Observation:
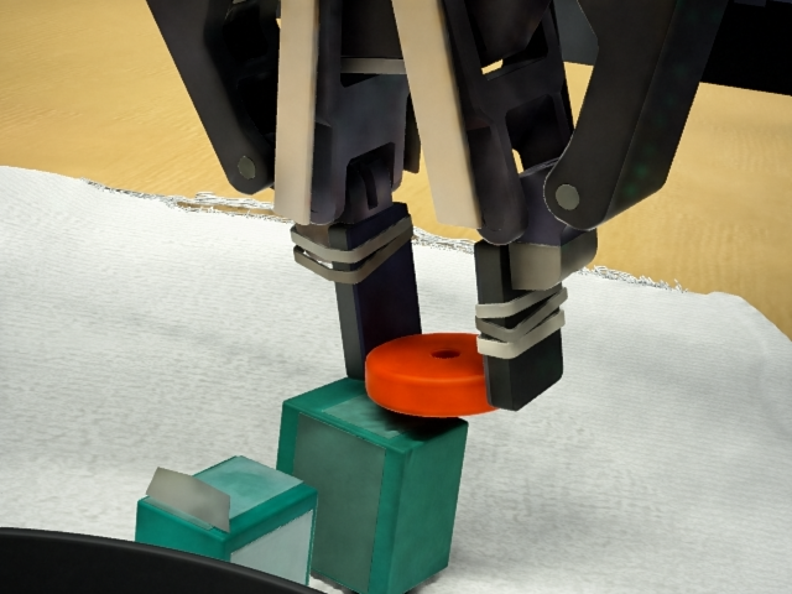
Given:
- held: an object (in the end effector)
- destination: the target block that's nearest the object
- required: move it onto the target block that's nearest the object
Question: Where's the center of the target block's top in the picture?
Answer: x=377, y=406
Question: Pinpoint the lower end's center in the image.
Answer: x=446, y=392
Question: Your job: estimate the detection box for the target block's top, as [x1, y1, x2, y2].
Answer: [282, 370, 471, 447]
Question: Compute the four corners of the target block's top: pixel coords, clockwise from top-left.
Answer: x=282, y=397, x=353, y=370, x=471, y=416, x=404, y=447
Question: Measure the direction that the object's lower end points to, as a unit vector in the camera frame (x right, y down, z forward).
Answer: [0.03, 0.96, 0.26]
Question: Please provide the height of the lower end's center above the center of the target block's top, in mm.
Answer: 5
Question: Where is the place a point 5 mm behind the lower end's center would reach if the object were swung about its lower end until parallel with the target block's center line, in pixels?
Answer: x=449, y=372
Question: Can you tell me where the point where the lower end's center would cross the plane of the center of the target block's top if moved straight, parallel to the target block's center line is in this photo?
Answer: x=443, y=414
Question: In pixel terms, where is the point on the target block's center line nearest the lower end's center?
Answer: x=379, y=384
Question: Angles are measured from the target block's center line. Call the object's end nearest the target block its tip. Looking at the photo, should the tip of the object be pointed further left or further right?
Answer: It should be pointed further left.
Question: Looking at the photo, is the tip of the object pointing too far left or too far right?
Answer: It's pointing too far right.
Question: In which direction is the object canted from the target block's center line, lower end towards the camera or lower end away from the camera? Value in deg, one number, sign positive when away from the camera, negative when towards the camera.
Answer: -3
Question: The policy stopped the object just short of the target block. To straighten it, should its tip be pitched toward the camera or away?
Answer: Its tip should be pitched away from the camera.
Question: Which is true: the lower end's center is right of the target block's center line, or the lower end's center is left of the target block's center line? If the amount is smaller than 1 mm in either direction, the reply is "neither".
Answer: Right
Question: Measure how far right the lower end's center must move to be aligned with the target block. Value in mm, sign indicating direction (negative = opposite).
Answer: -15
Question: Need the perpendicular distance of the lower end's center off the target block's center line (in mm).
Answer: 15
